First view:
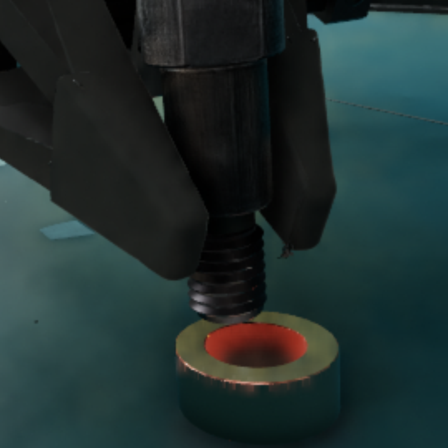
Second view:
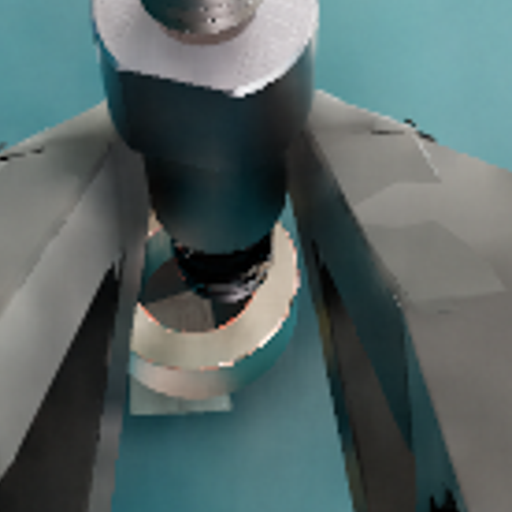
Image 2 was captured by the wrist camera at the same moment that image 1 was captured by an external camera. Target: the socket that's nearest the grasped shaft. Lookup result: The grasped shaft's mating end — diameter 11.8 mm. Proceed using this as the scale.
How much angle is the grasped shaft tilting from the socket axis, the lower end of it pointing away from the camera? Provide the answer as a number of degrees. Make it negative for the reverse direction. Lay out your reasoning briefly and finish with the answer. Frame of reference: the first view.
Lower end at (226, 310)
30 mm back along its center line: (214, 123)
If it were straight, that would be at (216, 123)
The difference has a component of 0.1 px closer to the camera
At about 1.43 px/mm, that's 0.1 / 1.43 = 0.1 mm
Its upper end leans asin(0.1 / 30) = 0° that way
Answer: 0

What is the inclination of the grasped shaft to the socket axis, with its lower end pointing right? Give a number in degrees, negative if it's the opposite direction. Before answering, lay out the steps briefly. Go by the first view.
Lower end at (226, 310)
30 mm back along its center line: (214, 123)
If it were straight, that would be at (216, 123)
The difference has a component of 2.2 px left
At about 6.98 px/mm, that's 2.2 / 6.98 = 0.3 mm
Its upper end leans asin(0.3 / 30) = 1° that way, so its lower end points right
Answer: 1

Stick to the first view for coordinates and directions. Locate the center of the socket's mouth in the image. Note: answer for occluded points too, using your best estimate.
(254, 343)

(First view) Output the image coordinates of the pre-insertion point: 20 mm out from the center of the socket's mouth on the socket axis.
(249, 223)

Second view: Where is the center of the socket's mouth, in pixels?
(196, 272)

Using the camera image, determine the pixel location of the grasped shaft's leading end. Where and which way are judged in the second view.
(225, 262)

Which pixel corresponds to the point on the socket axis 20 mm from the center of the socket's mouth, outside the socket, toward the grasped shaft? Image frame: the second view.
(185, 199)

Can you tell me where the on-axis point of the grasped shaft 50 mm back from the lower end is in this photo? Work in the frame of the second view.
(207, 33)

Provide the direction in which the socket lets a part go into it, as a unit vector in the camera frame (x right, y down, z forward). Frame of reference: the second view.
[-0.03, 0.53, 0.84]

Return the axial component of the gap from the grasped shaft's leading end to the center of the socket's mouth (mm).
6.0 mm

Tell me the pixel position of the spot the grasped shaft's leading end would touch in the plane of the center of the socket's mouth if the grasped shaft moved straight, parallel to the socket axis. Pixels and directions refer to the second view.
(227, 282)

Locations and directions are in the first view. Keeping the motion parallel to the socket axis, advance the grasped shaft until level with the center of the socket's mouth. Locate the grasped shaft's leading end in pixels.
(227, 345)
